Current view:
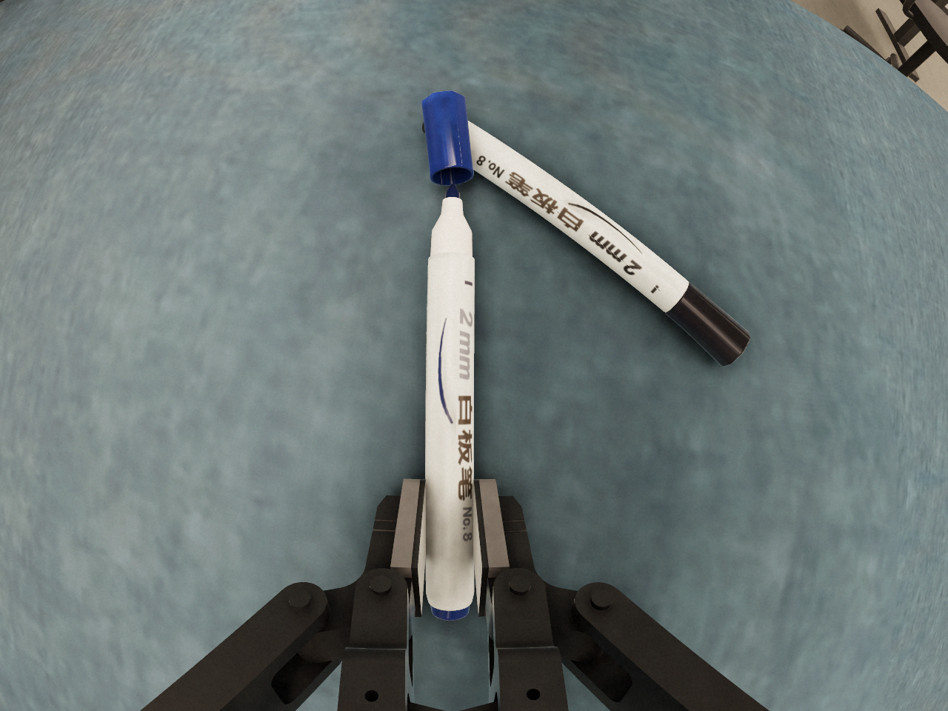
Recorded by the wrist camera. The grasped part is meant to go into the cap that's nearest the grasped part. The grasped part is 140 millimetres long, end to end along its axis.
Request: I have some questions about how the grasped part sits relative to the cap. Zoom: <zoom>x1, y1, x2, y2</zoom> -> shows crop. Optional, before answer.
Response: <zoom>360, 130, 510, 280</zoom>
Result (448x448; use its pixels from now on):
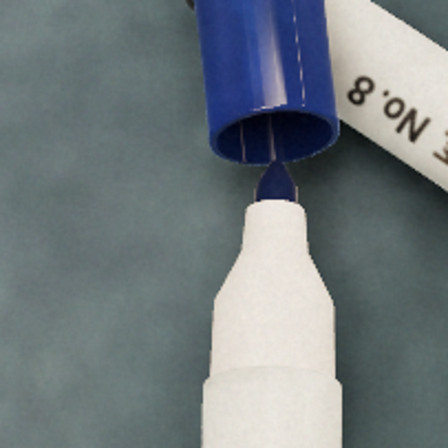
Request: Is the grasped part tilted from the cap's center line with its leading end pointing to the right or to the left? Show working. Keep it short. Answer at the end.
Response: Leading end at [276, 163]
20 mm back along its center line: [273, 331]
If it were straight, that would be at [295, 331]
The difference has a component of 22.4 px to the left
At about 9.39 px/mm, that's 22.4 / 9.39 = 2.4 mm
Its rear end leans asin(2.4 / 20) = 7° that way, so its leading end points to the right
=> right
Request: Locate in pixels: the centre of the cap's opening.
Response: [274, 138]
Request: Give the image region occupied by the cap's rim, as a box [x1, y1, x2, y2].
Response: [216, 111, 332, 163]
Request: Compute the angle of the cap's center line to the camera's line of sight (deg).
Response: 64
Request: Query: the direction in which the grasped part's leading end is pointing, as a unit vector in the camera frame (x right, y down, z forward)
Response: [0.00, -1.00, 0.08]
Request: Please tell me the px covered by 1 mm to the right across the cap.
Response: 9.0
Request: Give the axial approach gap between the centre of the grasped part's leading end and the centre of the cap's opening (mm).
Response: 3.0
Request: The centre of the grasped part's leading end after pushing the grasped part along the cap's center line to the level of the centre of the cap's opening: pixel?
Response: [273, 138]
